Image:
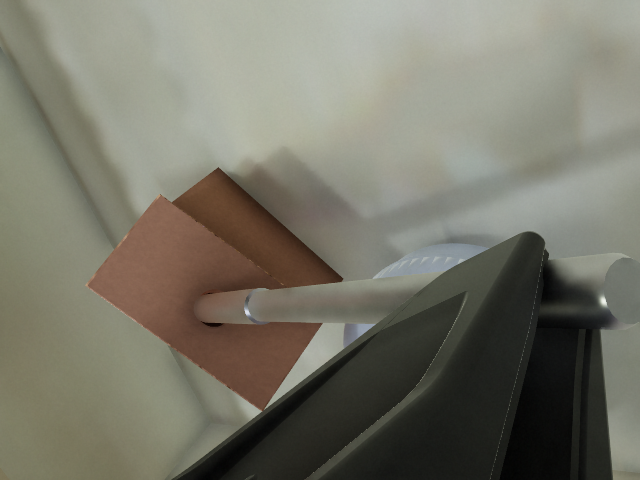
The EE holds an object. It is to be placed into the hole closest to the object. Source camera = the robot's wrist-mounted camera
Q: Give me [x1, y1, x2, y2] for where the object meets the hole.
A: [150, 250, 250, 350]
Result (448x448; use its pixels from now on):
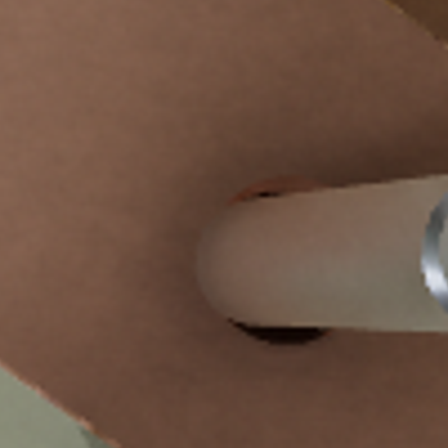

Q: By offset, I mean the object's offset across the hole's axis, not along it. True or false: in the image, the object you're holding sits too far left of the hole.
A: True

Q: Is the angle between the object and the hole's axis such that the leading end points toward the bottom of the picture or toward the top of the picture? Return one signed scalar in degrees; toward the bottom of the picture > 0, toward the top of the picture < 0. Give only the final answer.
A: -3

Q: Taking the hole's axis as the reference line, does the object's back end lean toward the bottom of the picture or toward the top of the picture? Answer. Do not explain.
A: Down

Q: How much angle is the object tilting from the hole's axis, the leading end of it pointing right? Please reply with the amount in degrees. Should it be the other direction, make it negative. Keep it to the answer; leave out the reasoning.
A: -11

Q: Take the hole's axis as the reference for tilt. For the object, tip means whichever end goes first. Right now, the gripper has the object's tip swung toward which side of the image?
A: Left

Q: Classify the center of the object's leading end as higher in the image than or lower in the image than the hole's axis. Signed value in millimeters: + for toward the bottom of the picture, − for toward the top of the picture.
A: 0.2

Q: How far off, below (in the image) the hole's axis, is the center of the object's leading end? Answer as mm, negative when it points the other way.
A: 0.2
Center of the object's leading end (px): [257, 261]
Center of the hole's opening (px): [289, 259]
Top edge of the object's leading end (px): [259, 198]
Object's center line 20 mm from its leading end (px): [340, 258]
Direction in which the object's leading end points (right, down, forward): [-0.40, 0.10, 0.91]
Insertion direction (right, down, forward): [-0.22, 0.16, 0.96]

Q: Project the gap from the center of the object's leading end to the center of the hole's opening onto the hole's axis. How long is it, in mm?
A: Unclear from nearly end-on: about 0 to 6 mm. A side view would settle it.
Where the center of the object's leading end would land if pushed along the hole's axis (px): [256, 262]
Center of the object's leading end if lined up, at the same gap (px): [290, 258]
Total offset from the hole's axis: 2.2 mm
